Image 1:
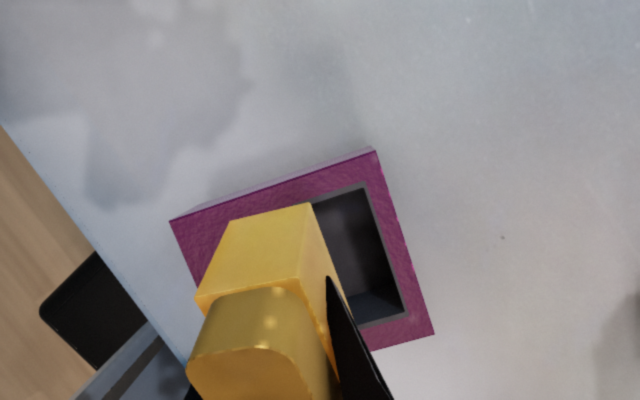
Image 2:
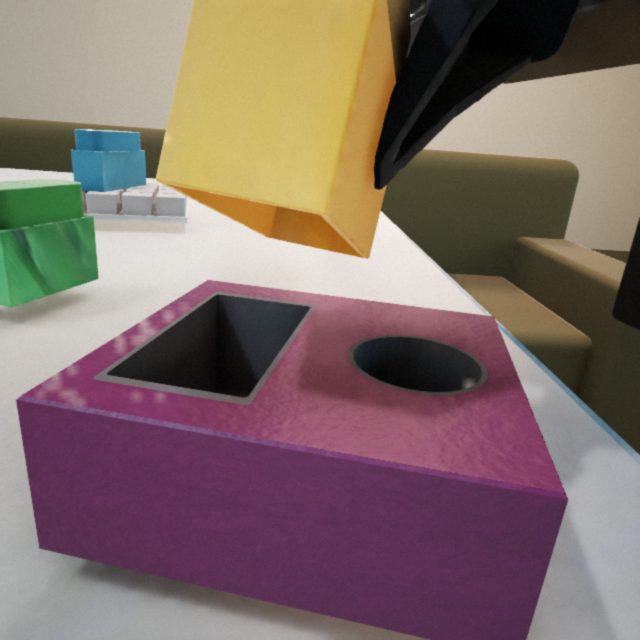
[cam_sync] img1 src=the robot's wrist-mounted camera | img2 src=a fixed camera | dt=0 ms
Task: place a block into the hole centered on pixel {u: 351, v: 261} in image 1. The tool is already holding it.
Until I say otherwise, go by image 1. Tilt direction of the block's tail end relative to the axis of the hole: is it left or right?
Right

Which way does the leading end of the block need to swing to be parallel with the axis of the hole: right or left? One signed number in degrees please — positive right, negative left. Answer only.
3

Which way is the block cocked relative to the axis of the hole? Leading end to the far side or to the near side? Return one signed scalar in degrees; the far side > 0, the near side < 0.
-19

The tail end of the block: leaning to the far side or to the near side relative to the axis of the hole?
Far side

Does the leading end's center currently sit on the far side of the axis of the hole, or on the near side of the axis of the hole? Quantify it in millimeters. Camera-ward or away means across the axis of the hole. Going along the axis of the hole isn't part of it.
2.9 mm to the near side

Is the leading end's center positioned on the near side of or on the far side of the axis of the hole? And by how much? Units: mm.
2.9 mm to the near side

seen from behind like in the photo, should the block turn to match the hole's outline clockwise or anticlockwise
anticlockwise

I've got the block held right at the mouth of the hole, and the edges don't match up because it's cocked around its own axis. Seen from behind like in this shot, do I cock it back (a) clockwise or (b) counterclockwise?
b
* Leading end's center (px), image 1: (296, 276)
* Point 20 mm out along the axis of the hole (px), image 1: (352, 278)
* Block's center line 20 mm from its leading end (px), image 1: (290, 315)
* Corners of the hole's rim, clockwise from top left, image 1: (295, 209), (363, 187), (405, 311), (340, 330)
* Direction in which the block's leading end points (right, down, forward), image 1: [0.06, -0.51, 0.86]
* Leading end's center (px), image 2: (287, 229)
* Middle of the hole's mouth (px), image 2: (228, 333)
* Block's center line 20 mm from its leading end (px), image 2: (307, 140)
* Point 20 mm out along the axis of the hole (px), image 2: (229, 263)
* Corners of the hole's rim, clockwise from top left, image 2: (104, 374), (216, 294), (311, 306), (247, 398)
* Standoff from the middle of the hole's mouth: 32.7 mm
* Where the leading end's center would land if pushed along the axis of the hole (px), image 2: (281, 362)
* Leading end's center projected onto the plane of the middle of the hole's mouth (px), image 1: (305, 249)
